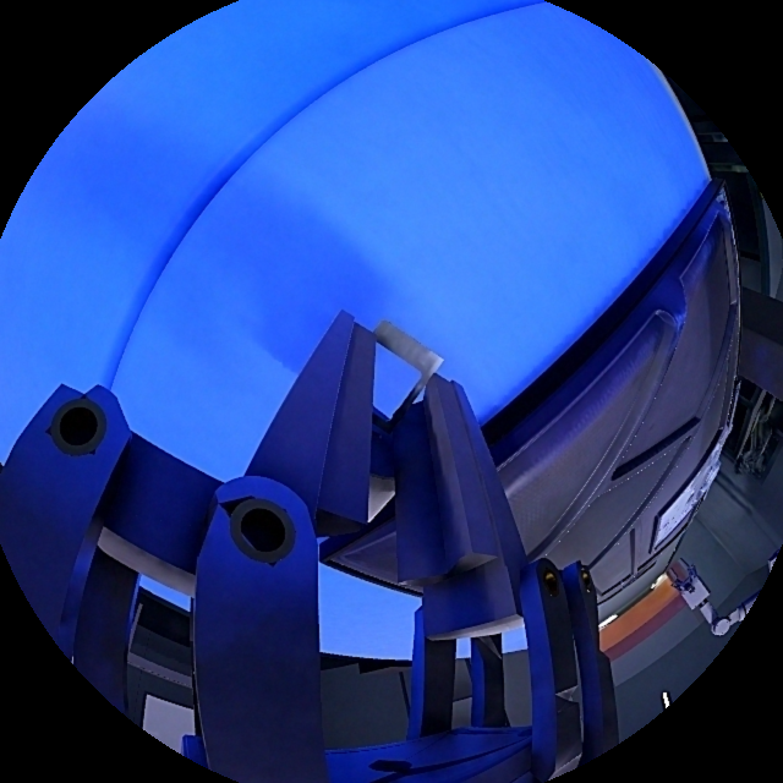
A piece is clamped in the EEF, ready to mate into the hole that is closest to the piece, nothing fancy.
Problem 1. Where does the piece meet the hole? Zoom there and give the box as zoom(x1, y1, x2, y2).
zoom(280, 310, 420, 450)
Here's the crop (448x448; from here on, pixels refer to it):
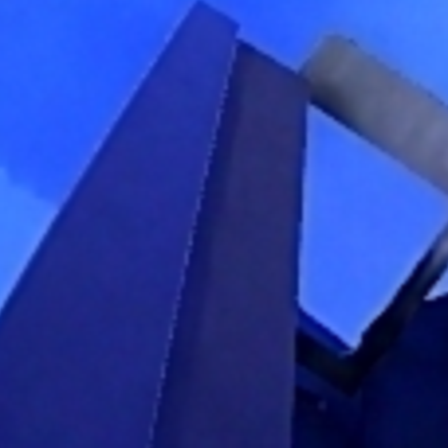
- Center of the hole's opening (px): [263, 376]
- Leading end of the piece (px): [297, 360]
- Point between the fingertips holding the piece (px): [337, 228]
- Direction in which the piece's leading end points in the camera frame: [-0.56, 0.80, 0.24]
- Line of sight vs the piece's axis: 69°
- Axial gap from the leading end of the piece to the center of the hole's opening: 2.3 mm
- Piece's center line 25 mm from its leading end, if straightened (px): [442, 156]
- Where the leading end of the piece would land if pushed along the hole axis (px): [285, 377]
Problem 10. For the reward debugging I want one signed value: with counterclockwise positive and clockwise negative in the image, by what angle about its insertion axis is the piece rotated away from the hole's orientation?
-18°
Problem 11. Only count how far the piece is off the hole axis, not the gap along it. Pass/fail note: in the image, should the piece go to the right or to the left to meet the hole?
To the left
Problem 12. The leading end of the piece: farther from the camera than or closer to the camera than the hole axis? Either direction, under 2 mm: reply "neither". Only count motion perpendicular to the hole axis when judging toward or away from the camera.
Farther
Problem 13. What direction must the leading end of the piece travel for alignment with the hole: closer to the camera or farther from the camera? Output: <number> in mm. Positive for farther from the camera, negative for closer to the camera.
-2.6
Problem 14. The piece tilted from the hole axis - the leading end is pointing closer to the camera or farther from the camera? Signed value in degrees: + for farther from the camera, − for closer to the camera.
-3
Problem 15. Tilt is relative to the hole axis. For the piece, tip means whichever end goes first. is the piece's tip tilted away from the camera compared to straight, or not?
no
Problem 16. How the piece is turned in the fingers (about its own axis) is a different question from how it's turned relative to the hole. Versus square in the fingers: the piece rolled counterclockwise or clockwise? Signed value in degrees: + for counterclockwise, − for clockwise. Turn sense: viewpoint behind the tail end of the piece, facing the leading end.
-19
